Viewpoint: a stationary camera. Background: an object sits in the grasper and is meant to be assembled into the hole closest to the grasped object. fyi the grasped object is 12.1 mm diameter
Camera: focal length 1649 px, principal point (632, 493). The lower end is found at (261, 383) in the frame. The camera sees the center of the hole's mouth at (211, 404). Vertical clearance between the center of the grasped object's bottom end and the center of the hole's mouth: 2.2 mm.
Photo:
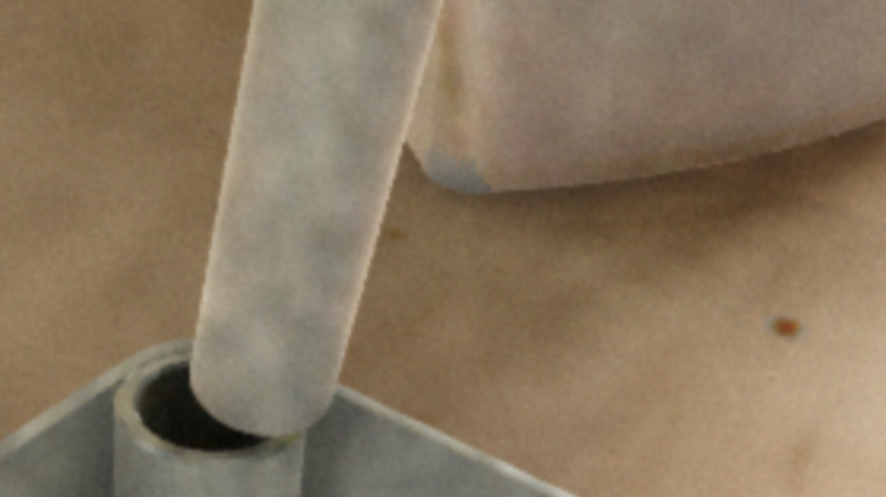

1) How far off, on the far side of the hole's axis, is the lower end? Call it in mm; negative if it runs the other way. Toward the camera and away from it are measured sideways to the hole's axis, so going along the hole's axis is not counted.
0.7

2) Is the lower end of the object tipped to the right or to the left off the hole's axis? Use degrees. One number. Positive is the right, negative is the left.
-5

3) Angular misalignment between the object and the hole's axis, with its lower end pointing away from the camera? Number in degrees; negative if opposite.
12

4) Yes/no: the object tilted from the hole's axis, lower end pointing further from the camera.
Yes

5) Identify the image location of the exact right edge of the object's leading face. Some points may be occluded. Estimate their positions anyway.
(332, 392)

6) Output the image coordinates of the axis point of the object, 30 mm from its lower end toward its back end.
(322, 116)

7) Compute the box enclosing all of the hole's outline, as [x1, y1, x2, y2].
[136, 361, 284, 449]

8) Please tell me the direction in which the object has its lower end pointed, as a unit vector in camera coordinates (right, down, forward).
[-0.31, 0.60, 0.74]

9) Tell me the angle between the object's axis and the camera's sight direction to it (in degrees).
42 degrees

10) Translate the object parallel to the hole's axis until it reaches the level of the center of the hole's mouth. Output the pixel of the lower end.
(260, 403)
